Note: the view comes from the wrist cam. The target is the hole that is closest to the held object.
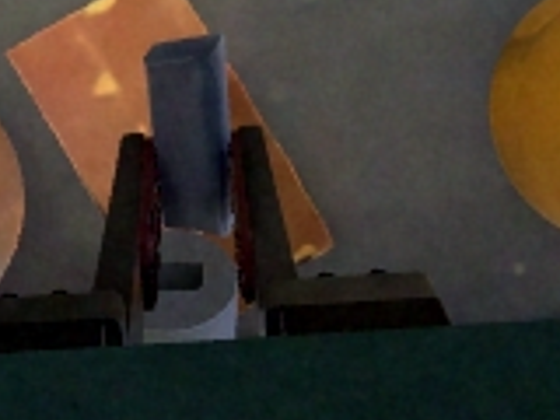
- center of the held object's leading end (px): (197, 225)
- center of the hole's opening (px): (168, 276)
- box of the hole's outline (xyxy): [132, 262, 204, 290]
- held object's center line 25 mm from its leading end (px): (190, 140)
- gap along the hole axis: 21.4 mm
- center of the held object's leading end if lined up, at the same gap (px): (168, 211)
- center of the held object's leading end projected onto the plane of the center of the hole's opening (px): (196, 290)
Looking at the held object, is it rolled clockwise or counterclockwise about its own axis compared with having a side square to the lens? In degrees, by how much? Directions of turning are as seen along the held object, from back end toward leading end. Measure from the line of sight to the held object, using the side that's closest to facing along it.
21° clockwise
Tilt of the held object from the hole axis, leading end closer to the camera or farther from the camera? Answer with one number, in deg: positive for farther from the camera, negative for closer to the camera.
0
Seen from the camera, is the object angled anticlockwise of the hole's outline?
No
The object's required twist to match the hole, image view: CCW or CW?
CCW
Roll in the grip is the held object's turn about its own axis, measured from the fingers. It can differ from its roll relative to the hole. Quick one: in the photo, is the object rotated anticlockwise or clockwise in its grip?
It's rotated clockwise in its grip.
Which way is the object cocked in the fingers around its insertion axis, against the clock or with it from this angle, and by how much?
With the clock, 19°
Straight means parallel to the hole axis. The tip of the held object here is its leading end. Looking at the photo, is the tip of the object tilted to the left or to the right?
To the right.
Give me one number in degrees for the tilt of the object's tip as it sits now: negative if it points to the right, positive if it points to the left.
-5°
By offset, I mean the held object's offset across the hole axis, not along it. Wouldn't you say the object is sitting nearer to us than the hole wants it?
Yes
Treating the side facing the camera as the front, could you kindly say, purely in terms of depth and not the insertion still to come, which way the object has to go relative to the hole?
Toward the back
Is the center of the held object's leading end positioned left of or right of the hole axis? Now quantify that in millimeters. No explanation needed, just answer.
7.0 mm right
